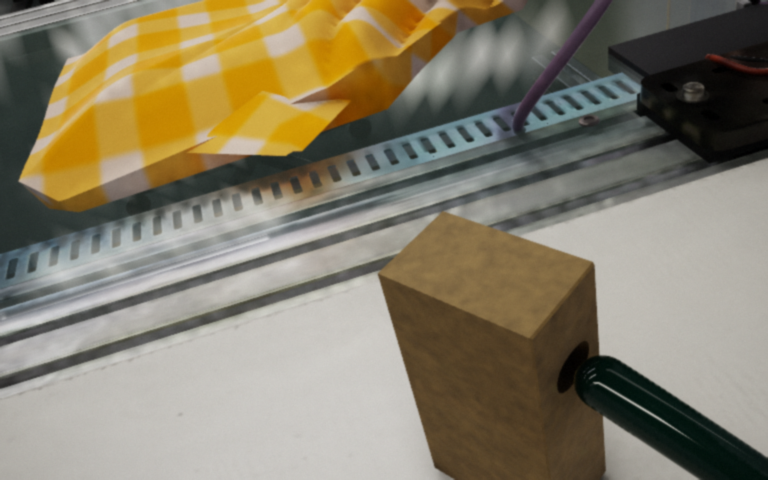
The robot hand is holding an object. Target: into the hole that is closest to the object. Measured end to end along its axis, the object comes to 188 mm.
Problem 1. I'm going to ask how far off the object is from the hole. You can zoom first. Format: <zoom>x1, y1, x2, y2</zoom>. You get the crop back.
<zoom>448, 160, 768, 480</zoom>
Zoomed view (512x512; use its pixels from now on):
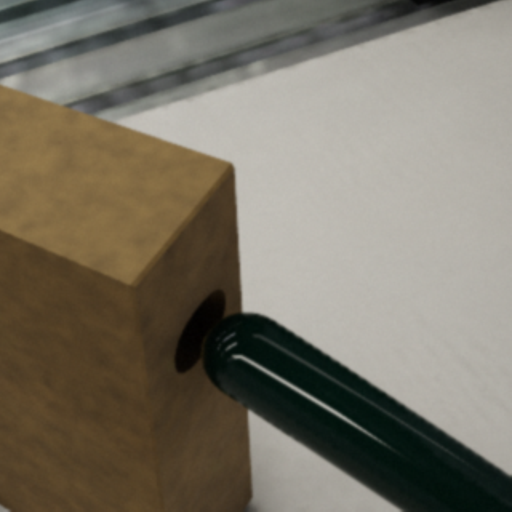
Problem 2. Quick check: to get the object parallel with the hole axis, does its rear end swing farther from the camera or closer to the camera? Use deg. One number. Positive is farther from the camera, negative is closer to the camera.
-4
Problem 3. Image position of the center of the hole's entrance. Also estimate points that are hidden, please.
[200, 331]
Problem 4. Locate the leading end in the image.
[212, 331]
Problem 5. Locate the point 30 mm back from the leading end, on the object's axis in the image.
[386, 447]
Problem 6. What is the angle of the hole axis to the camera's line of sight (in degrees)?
69 degrees
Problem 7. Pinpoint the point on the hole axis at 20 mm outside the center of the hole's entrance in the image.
[320, 383]
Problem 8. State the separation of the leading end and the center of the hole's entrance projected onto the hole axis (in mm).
2 mm
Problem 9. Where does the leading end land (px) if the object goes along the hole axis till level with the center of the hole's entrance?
[202, 327]
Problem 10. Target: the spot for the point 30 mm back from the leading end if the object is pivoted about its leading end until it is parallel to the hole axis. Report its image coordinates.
[400, 413]
